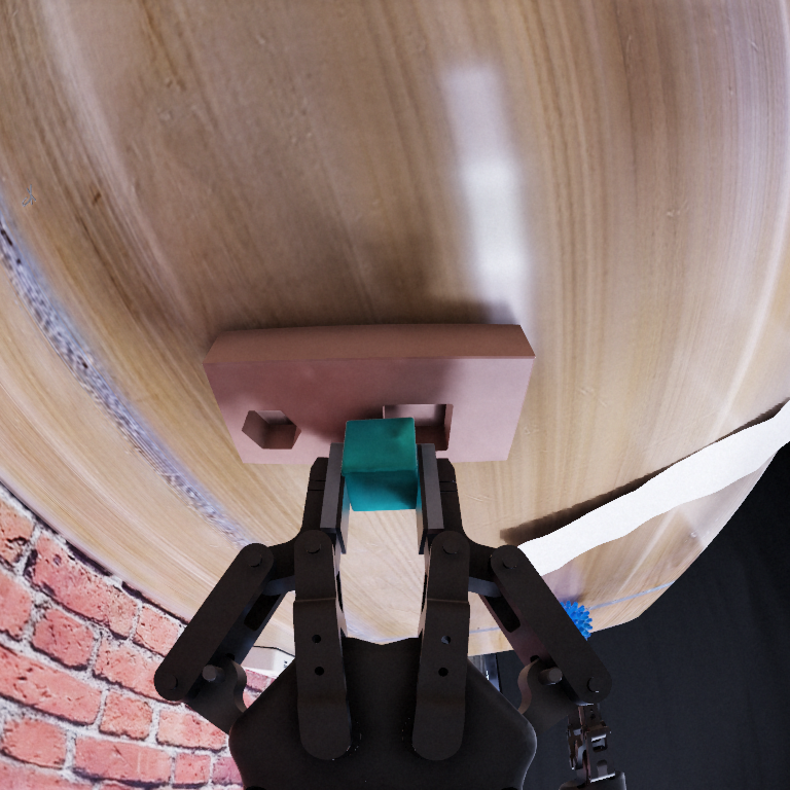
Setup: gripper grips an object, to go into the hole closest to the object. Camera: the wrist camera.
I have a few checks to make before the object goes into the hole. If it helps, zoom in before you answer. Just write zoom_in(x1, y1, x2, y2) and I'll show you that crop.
zoom_in(230, 360, 470, 600)
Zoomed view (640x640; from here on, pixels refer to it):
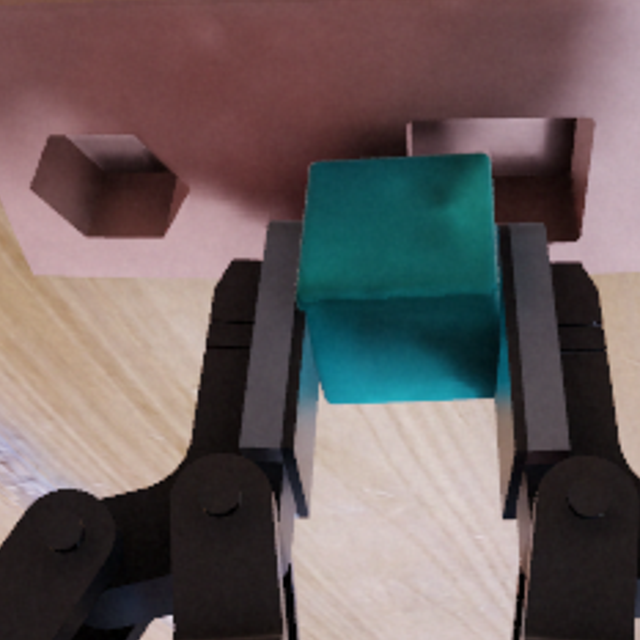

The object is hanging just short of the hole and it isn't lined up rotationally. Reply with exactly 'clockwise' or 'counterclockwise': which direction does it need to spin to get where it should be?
clockwise

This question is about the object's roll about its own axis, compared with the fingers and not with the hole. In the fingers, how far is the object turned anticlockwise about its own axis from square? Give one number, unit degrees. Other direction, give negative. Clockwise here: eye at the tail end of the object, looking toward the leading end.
5

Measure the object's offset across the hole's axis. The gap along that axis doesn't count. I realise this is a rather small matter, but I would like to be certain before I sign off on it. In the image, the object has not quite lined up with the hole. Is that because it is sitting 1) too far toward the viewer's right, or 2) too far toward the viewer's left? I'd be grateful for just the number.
2

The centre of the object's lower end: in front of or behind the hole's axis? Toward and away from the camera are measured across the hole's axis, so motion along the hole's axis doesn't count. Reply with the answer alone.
Behind

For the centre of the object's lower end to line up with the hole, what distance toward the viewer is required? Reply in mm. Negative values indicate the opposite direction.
2

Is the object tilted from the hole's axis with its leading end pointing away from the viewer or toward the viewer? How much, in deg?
0°

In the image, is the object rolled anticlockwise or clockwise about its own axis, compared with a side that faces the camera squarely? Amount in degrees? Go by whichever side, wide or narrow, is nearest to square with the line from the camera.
Anticlockwise, 6°
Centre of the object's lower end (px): (407, 215)
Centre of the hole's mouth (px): (499, 185)
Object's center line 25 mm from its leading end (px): (404, 350)
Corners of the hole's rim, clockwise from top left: (406, 120), (596, 116), (580, 242), (412, 246)
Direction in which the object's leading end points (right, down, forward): [-0.01, -0.66, 0.75]
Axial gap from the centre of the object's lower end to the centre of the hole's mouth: 4 mm
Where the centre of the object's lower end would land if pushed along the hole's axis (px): (407, 195)
